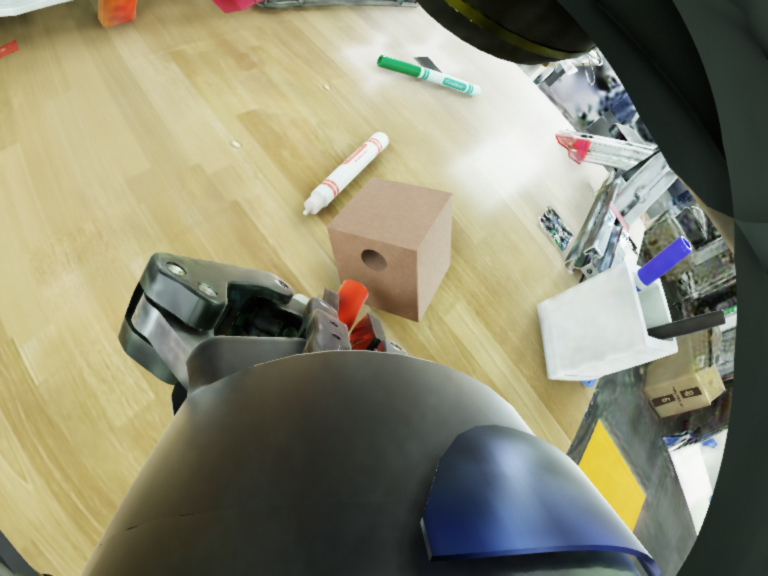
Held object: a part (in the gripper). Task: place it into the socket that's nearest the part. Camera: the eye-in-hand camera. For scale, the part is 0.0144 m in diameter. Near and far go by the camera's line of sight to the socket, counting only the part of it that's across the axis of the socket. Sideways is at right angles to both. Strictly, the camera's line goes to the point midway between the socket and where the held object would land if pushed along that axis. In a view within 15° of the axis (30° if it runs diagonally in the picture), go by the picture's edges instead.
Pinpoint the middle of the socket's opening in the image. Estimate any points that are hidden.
(373, 260)
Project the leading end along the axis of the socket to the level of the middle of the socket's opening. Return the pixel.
(369, 269)
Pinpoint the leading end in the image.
(356, 288)
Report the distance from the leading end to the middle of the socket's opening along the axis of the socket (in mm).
14.5
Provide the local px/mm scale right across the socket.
1.9
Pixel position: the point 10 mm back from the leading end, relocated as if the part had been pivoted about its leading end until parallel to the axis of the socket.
(346, 301)
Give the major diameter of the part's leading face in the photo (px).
28
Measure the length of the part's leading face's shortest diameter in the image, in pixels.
12
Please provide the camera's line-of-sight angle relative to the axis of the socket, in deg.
53
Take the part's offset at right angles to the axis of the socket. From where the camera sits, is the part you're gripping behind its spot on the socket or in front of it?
Behind
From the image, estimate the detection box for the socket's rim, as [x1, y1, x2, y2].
[361, 249, 387, 271]
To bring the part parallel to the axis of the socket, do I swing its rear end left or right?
Left
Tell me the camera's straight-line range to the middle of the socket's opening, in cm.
20.0 cm
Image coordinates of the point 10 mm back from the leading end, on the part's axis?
(347, 303)
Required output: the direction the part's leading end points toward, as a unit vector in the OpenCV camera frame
[0.40, -0.79, 0.47]
